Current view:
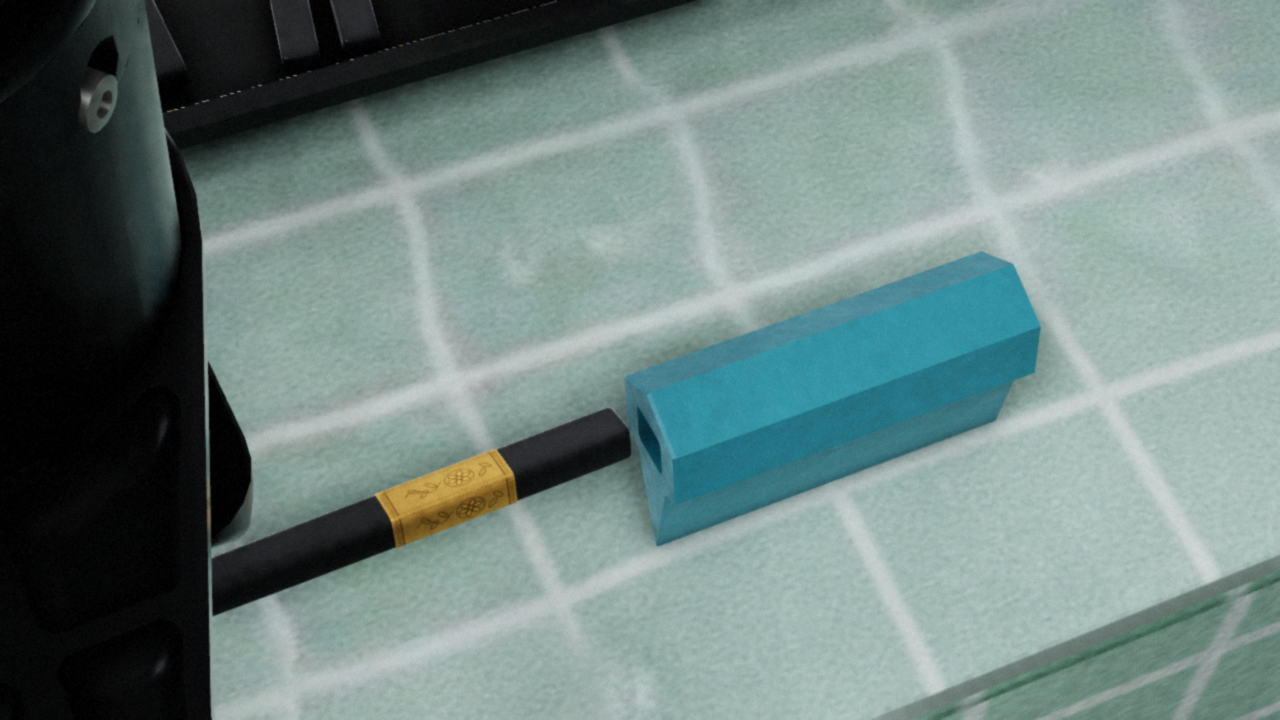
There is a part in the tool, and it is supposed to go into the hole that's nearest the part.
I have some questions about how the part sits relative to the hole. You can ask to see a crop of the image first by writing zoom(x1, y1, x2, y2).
zoom(430, 290, 700, 560)
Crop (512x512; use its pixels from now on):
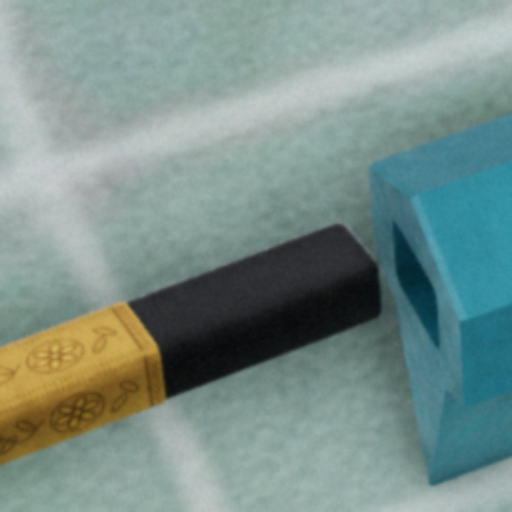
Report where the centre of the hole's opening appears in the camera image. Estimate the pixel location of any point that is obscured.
(416, 285)
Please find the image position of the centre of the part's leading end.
(365, 267)
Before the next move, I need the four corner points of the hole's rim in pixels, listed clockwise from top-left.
(391, 215), (436, 291), (440, 355), (396, 279)
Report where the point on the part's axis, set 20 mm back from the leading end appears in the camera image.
(119, 360)
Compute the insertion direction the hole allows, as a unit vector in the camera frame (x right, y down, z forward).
[0.92, -0.32, 0.24]
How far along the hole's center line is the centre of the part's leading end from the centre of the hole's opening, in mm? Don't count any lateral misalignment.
3.4 mm
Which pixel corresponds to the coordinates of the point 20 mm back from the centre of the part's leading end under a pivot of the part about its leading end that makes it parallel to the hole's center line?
(113, 357)
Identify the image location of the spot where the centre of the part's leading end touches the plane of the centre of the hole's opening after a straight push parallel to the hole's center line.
(407, 252)
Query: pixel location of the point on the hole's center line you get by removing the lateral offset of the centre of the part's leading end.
(374, 300)
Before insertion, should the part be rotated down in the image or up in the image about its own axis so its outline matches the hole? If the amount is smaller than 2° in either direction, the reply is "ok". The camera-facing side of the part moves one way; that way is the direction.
Down
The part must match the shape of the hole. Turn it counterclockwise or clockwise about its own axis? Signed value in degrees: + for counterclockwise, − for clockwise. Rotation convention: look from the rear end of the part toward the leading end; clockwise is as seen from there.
-8
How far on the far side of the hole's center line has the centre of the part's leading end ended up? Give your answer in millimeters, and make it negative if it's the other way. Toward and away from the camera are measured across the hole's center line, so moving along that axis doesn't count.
-0.9
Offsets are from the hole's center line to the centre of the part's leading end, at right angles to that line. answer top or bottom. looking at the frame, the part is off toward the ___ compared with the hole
top
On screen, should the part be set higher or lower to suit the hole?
lower
